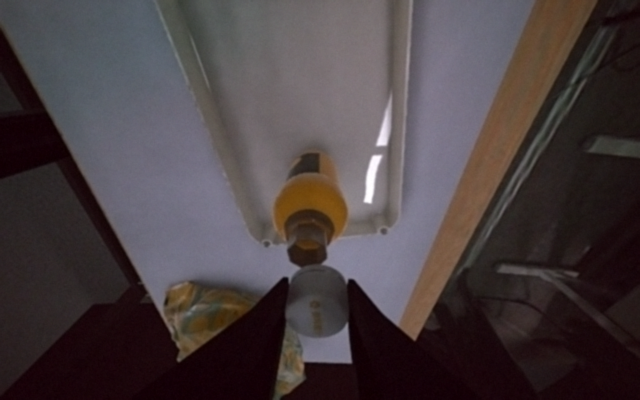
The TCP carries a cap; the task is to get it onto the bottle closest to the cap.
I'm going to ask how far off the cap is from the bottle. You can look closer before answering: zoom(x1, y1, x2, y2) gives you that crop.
zoom(250, 240, 370, 360)
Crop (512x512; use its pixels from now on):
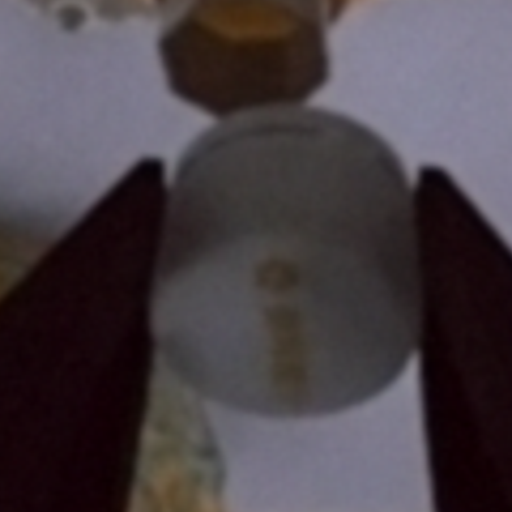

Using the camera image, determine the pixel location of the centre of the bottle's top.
(244, 62)

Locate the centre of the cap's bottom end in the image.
(290, 197)

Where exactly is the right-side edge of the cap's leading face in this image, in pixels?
(412, 204)

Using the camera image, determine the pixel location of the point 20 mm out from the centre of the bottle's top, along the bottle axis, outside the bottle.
(235, 178)

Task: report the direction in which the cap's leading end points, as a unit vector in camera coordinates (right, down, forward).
[0.02, -0.42, 0.91]

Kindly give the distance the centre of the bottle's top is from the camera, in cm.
13.4 cm

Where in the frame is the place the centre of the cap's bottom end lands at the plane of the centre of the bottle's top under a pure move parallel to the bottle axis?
(292, 82)

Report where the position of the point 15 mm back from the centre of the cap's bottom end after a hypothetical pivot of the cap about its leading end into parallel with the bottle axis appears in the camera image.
(288, 311)

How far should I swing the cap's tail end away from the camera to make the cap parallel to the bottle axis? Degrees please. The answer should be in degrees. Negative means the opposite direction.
+5

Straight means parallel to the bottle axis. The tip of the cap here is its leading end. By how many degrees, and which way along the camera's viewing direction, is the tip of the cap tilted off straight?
5° away from the camera

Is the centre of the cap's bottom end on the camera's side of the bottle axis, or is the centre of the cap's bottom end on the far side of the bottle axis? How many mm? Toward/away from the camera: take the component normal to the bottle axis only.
far side, 4 mm

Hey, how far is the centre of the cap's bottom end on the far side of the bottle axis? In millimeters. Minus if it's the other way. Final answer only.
+4

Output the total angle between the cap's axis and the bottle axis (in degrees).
6°
